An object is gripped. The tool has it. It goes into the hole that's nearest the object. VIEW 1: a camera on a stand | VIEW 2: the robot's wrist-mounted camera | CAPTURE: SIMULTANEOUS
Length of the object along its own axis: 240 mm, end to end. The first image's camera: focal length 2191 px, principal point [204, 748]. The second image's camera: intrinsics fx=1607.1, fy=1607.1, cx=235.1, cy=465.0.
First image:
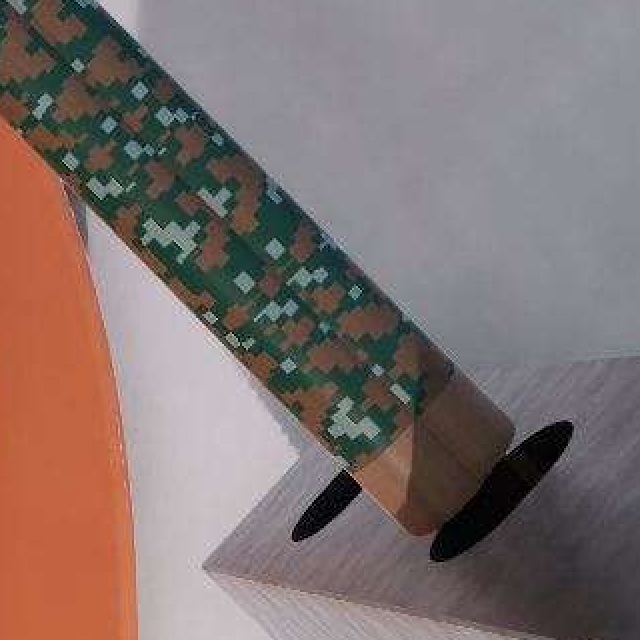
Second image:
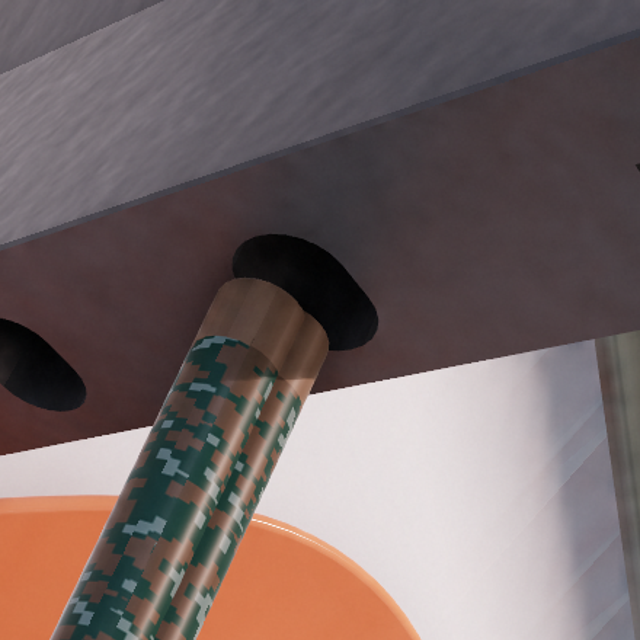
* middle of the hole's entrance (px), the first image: [500, 491]
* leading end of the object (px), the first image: [466, 484]
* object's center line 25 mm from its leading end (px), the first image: [269, 283]
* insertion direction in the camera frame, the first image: [0.70, 0.66, 0.26]
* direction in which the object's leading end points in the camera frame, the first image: [0.71, 0.66, 0.25]
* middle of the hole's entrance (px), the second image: [304, 294]
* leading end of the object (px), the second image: [275, 317]
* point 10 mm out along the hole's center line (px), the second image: [270, 368]
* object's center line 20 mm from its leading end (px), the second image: [202, 471]
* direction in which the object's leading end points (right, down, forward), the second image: [0.36, -0.78, 0.51]
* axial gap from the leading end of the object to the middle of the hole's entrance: 0.2 cm
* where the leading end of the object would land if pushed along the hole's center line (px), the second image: [280, 306]
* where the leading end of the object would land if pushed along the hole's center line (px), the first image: [478, 496]
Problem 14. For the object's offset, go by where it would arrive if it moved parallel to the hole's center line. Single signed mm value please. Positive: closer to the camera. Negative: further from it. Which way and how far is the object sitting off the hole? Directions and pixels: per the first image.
-4
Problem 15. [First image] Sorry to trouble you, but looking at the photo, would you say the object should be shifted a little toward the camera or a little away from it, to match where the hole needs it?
toward
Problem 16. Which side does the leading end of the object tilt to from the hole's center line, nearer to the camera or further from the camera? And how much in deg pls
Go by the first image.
1° nearer
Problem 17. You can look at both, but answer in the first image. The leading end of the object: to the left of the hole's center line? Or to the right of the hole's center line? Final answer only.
left
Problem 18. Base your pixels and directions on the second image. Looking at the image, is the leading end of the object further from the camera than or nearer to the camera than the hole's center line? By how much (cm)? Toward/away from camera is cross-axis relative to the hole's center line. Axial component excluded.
0.4 cm further
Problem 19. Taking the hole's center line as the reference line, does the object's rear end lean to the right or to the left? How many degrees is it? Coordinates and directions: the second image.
0°
